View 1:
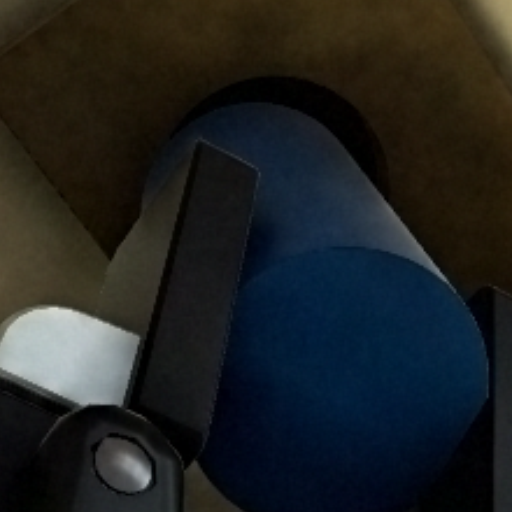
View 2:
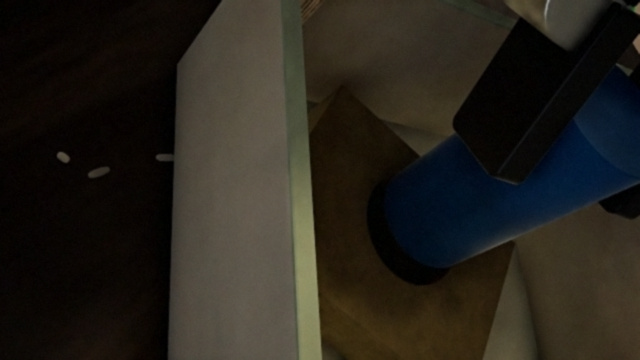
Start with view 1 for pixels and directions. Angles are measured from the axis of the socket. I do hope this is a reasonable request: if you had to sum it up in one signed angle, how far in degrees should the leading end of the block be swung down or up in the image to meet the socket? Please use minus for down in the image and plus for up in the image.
-4°
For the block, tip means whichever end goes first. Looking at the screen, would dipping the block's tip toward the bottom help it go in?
Yes
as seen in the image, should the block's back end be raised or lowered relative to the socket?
it should be raised.
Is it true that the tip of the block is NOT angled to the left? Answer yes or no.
no
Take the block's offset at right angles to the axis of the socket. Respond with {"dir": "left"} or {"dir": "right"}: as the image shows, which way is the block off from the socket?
{"dir": "left"}
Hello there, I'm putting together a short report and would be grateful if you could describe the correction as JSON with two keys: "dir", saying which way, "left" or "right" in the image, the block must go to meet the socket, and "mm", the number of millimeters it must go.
{"dir": "right", "mm": 3.3}
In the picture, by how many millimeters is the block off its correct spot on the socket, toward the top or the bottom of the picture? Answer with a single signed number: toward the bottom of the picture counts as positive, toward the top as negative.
+1.3 mm
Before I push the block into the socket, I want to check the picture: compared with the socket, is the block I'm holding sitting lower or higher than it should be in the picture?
lower
